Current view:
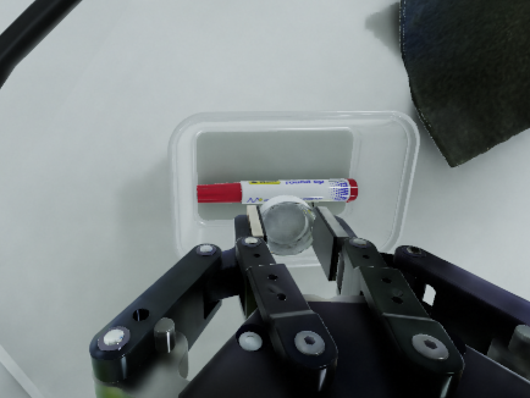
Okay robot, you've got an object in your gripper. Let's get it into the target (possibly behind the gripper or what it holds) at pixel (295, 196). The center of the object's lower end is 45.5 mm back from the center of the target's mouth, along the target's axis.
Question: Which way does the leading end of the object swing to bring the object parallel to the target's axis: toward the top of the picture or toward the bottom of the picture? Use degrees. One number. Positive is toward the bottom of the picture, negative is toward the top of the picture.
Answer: 2
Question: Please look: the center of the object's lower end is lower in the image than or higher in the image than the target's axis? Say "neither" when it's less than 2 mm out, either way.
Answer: neither
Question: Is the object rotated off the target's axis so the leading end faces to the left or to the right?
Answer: right
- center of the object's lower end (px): (284, 221)
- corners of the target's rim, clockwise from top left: (170, 118), (421, 114), (394, 258), (178, 270)
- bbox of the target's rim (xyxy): [170, 114, 421, 270]
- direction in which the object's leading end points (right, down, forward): [0.03, -0.33, 0.94]
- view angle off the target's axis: 27°
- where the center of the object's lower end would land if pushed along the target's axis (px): (264, 195)
